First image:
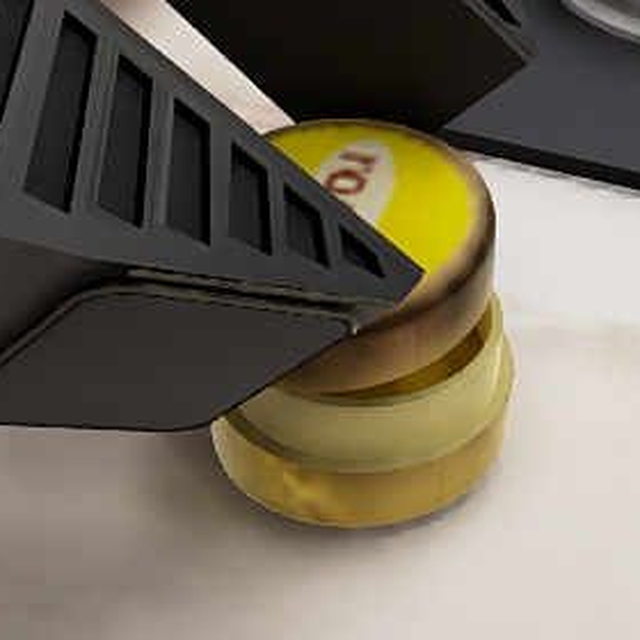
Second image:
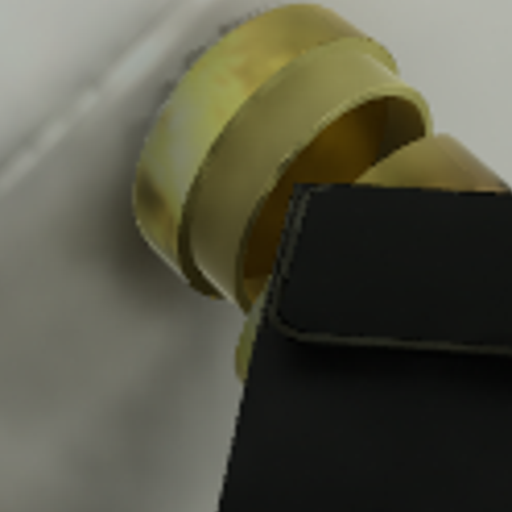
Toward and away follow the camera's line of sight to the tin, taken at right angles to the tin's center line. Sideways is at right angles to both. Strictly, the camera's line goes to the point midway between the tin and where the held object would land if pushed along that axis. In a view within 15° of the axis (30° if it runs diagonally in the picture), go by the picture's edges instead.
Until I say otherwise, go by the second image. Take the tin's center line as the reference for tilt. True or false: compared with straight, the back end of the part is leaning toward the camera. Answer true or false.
false
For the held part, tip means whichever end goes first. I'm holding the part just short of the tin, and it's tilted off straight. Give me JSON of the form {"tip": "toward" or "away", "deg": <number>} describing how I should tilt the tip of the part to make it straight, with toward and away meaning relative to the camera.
{"tip": "away", "deg": 7}
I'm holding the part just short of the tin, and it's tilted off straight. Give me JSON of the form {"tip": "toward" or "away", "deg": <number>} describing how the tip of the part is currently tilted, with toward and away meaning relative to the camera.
{"tip": "toward", "deg": 7}
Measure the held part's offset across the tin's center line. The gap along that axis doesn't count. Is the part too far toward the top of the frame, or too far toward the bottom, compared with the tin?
Too far toward the bottom
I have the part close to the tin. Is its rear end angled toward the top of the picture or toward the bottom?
Bottom
